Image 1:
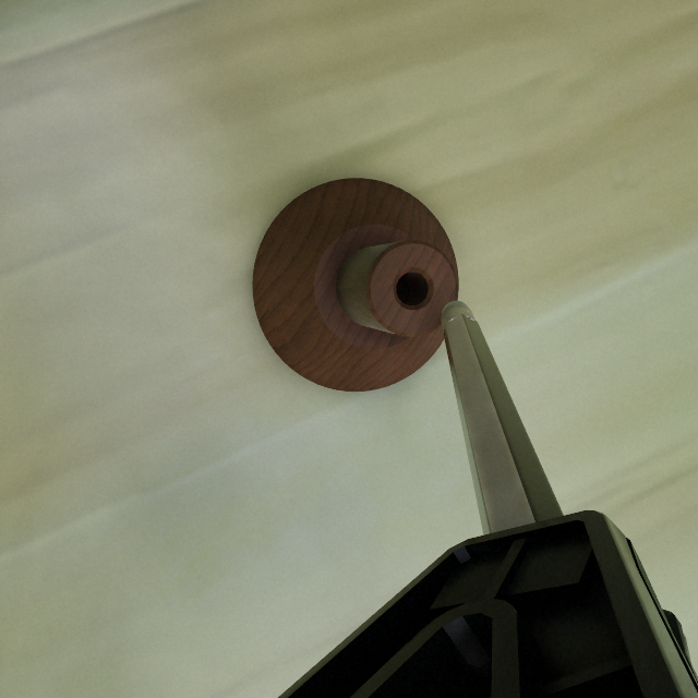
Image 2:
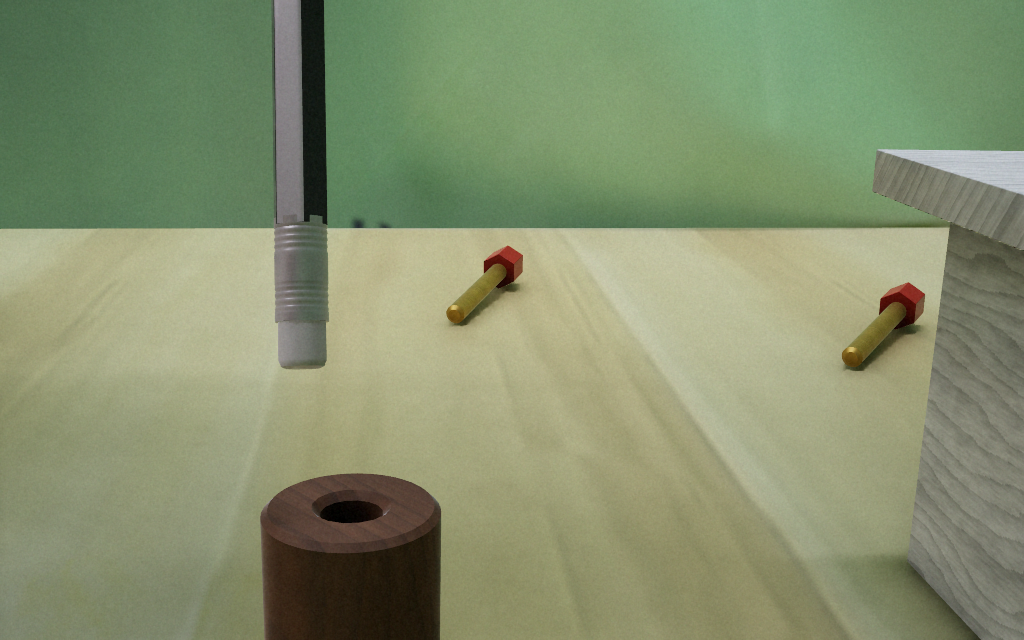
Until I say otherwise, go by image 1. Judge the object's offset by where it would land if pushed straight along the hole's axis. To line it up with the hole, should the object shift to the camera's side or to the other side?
the camera's side
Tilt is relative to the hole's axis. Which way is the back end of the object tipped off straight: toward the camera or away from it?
The back end is tipped toward the camera.
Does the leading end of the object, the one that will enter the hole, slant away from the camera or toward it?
away
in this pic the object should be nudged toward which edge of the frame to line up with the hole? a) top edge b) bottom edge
a
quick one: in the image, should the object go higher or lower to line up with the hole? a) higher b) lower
a
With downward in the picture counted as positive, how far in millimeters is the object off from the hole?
+5.3 mm
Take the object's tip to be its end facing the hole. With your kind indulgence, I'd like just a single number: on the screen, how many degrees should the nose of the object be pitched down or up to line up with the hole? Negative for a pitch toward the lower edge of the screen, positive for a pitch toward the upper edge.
-10°
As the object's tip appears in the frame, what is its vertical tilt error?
Tip tilted up
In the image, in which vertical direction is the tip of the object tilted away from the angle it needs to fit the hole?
Up
